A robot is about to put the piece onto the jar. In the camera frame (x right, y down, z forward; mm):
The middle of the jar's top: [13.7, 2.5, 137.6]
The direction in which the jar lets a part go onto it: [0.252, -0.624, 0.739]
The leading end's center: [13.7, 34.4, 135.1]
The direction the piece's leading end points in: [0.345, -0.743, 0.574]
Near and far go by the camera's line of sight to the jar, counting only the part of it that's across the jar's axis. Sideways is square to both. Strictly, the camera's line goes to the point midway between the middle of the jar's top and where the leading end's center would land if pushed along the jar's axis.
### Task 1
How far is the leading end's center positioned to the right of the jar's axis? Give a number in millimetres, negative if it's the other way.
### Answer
7.9
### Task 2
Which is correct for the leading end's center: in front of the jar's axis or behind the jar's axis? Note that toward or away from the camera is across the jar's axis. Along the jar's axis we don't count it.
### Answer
behind
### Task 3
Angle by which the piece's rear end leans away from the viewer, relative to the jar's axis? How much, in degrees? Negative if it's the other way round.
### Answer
12
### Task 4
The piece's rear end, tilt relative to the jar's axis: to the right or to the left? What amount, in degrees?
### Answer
5 deg left
